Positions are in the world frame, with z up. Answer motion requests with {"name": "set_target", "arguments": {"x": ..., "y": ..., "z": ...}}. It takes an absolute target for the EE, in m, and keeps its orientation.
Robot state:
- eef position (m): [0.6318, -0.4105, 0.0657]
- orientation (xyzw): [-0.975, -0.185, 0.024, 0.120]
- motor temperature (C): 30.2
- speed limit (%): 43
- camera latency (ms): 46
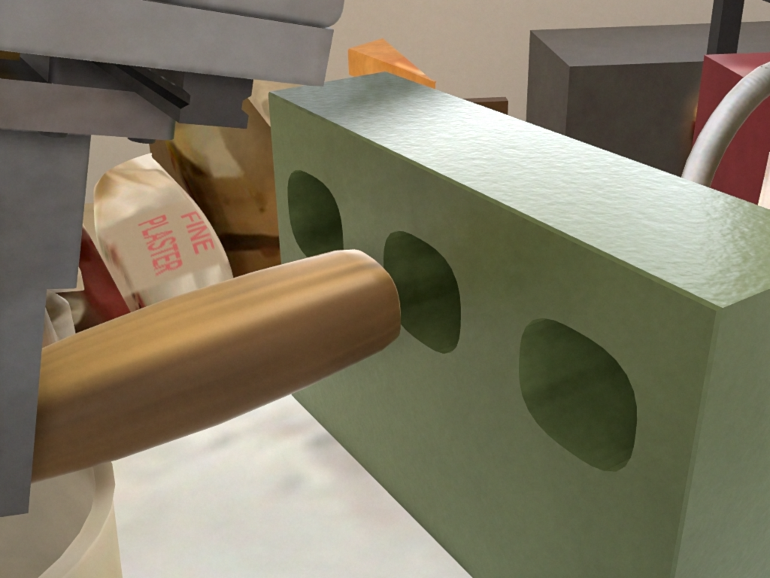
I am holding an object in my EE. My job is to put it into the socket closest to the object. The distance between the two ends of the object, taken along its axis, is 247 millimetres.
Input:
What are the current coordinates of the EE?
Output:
[0.6318, -0.4105, 0.0657]
